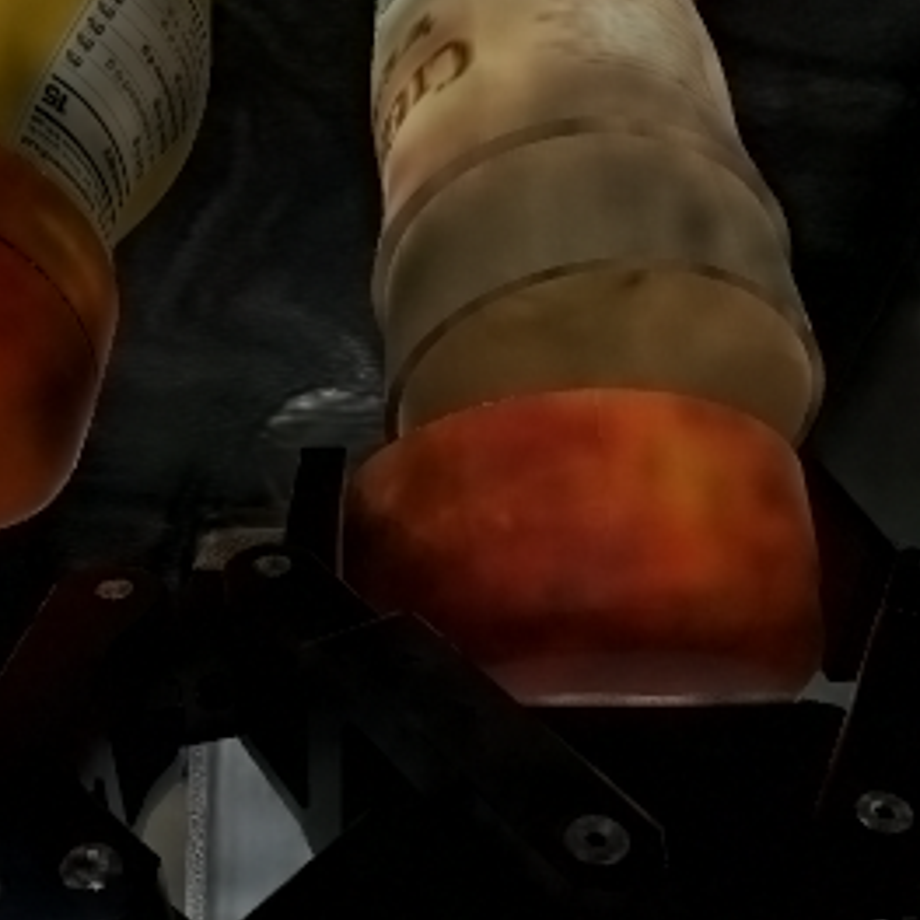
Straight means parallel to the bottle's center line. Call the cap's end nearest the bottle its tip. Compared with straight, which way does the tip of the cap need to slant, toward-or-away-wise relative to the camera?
Away from the camera
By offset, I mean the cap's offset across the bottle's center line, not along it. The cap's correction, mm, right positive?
7.5 mm
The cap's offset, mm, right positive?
-7.5 mm
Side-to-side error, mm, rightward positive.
-7.5 mm
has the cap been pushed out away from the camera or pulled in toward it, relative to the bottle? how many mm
pushed out away from the camera, 12.9 mm
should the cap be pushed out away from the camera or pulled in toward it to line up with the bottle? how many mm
pulled in toward the camera, 12.9 mm
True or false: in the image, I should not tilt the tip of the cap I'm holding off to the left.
False
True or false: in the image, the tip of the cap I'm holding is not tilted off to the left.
True
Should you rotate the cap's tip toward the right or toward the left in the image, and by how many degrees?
Toward the left, 2°
